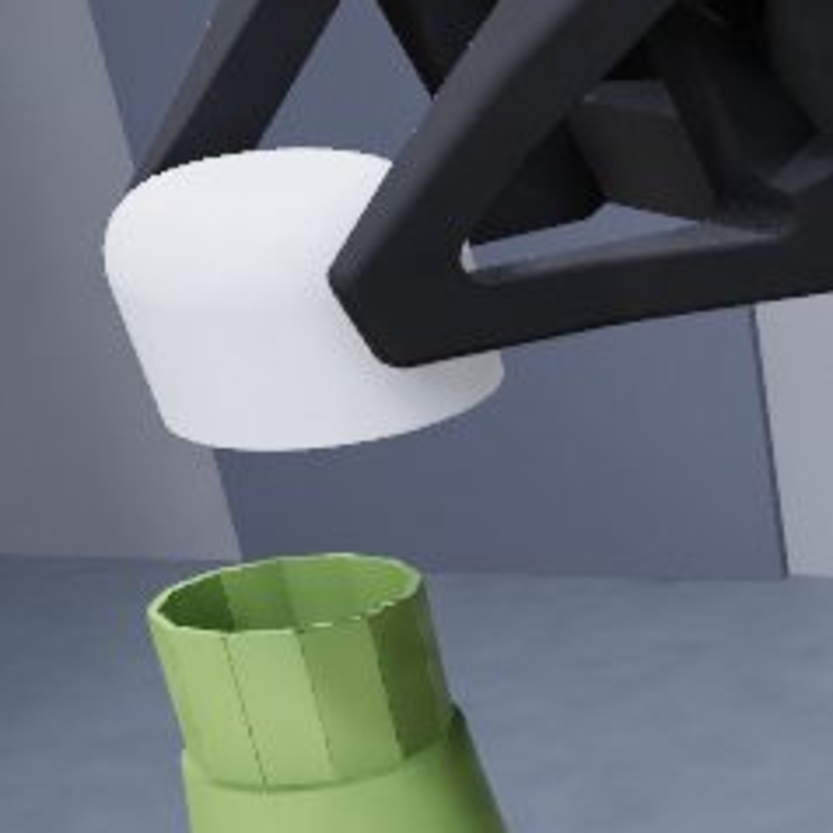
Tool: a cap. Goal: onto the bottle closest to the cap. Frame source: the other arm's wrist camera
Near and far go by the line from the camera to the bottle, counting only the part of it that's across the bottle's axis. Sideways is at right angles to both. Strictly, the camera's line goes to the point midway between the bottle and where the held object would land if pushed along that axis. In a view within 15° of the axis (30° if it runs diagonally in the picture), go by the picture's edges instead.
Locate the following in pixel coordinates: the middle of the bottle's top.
(288, 592)

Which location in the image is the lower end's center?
(339, 391)

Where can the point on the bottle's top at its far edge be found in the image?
(281, 557)

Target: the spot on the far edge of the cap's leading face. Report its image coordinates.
(323, 347)

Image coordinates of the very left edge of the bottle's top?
(145, 611)

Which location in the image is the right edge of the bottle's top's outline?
(422, 575)

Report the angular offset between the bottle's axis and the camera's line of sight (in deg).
72.1 deg

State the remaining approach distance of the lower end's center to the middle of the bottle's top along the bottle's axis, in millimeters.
34.8 mm

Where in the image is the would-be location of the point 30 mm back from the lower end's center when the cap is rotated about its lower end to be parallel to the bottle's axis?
(285, 169)

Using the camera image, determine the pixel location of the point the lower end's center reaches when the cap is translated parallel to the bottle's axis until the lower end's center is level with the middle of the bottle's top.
(394, 621)

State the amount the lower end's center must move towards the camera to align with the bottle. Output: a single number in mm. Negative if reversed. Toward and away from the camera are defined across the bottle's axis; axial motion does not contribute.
-20.1

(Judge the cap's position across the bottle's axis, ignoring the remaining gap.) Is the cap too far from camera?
No

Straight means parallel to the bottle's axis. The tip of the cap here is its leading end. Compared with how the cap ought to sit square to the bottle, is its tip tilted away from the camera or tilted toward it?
Away from the camera

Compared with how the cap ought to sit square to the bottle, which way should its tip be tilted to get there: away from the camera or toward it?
Toward it

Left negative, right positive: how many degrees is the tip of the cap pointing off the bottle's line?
4.7°

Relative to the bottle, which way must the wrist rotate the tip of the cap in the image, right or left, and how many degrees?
Left, 4.7 degrees
